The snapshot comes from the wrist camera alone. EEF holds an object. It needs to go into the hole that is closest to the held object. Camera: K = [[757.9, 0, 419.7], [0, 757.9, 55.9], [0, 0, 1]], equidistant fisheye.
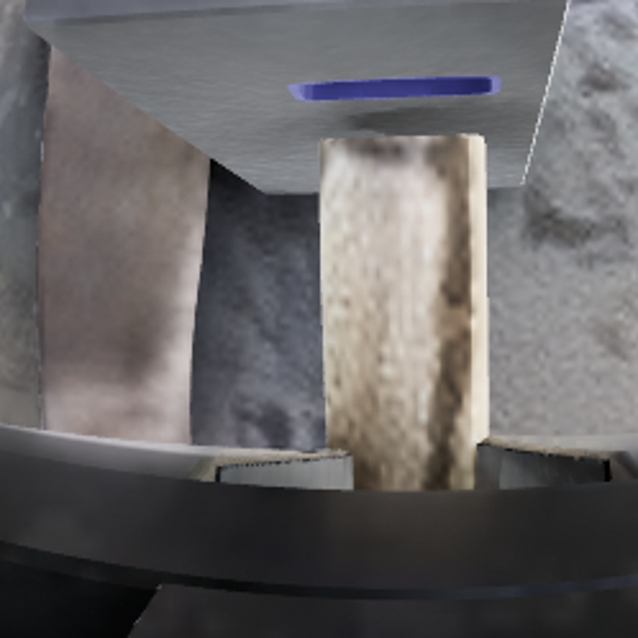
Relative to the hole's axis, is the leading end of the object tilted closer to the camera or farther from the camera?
closer
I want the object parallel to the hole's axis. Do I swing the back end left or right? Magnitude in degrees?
0°
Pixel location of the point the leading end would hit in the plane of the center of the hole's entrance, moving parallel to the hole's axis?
(397, 108)
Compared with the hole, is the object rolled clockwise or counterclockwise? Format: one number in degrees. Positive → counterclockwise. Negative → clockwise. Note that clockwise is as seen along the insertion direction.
22
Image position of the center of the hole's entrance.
(394, 88)
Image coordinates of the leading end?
(397, 137)
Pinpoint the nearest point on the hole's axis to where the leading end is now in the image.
(394, 119)
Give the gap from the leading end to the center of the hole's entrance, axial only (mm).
4
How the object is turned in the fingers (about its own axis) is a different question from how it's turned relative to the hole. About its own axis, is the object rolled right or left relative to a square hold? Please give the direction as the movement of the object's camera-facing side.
left
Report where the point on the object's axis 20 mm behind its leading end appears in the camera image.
(400, 293)
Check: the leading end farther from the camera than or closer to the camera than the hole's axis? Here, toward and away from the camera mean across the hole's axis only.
farther
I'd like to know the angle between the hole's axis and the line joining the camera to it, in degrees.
72
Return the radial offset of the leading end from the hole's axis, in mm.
8
